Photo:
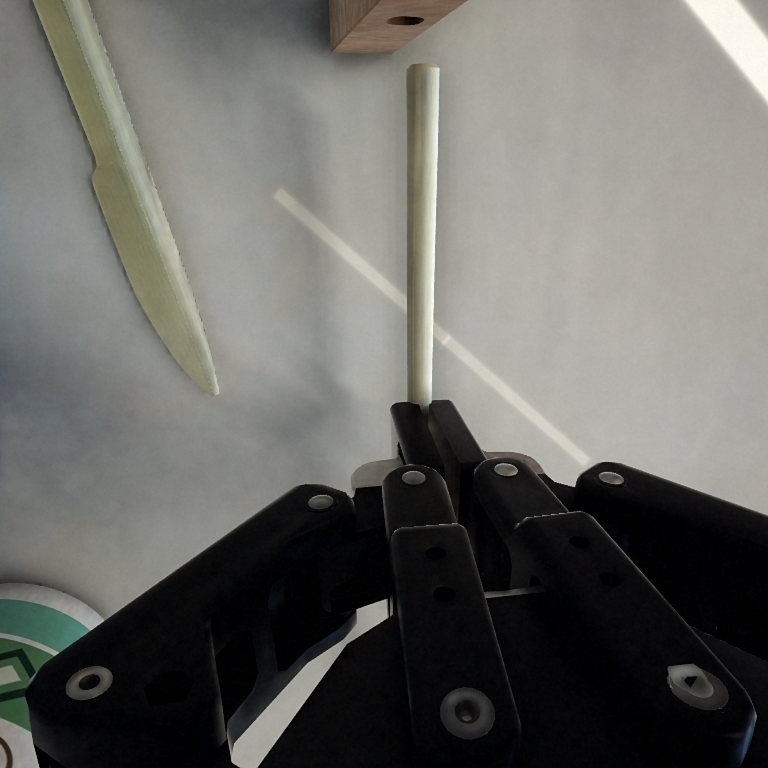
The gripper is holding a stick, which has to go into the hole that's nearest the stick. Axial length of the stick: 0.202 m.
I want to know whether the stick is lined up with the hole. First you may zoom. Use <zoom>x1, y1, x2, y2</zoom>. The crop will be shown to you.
<zoom>320, 0, 530, 210</zoom>
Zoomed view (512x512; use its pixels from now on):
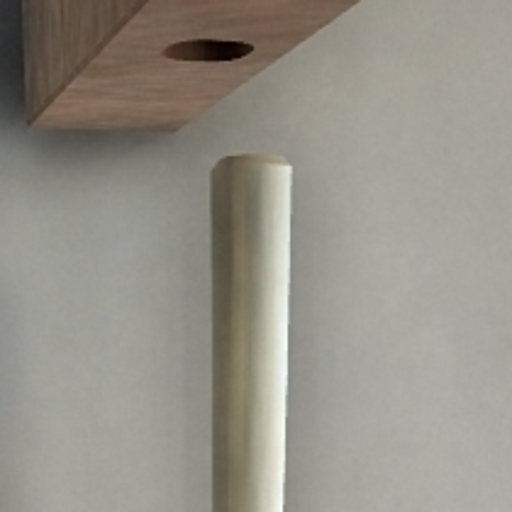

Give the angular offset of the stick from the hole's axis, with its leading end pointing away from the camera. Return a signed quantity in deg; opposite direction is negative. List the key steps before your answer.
If it were straight, the stick would be seen about 81° from end-on
It's seen about 85° from end-on
Its rear end leans 85 - 81 = 4° further from the camera, so its leading end points nearer to the camera
Answer: -4

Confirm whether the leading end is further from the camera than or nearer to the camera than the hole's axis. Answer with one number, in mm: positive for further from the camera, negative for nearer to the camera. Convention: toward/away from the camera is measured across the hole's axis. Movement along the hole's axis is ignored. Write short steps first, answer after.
Leading end at x=250, y=157, hole at x=207, y=51
Gap along the axis ≈ 7.5 mm
Pushed straight in, it lands at x=250, y=60
Its miss has a component of 10.4 px further from the camera
Scale that way ≈ 2.84 px/mm
Offset = 10.4 / 2.84 = 3.7 mm
Answer: +3.7

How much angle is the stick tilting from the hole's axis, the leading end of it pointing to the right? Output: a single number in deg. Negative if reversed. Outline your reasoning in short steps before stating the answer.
Leading end at x=250, y=157
20 mm back along its center line: x=250, y=401
If it were straight, that would be at x=250, y=401
The difference has a component of 0.2 px to the right
At about 11.06 px/mm, that's 0.2 / 11.06 = 0.0 mm
Its rear end leans asin(0.0 / 20) = 0° that way
Answer: 0
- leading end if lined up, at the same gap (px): x=208, y=151
